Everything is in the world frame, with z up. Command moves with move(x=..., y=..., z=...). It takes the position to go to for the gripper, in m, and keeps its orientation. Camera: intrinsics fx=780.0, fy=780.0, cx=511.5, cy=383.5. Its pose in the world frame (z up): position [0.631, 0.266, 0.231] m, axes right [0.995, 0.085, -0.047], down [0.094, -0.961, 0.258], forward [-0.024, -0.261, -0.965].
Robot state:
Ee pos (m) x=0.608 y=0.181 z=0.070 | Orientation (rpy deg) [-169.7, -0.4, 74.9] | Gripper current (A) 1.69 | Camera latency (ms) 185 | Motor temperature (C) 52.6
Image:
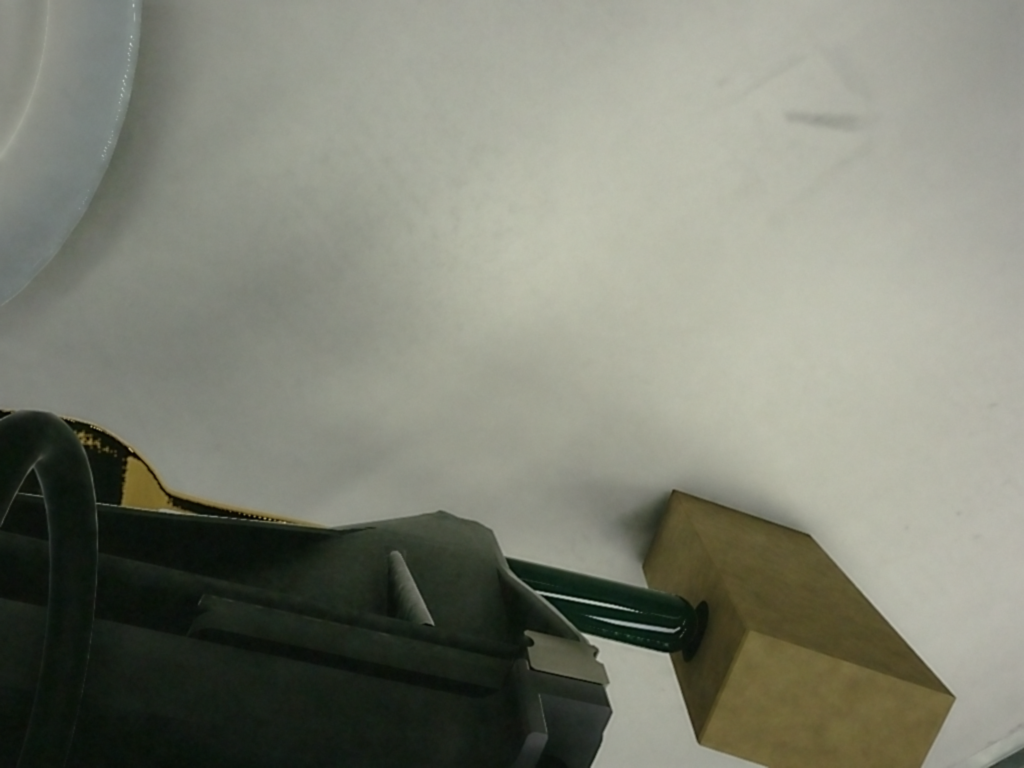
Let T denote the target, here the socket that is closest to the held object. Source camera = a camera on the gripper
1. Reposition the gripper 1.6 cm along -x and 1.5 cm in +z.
move(x=0.592, y=0.181, z=0.085)
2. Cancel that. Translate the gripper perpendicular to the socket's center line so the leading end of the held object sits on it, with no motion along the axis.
move(x=0.608, y=0.181, z=0.070)
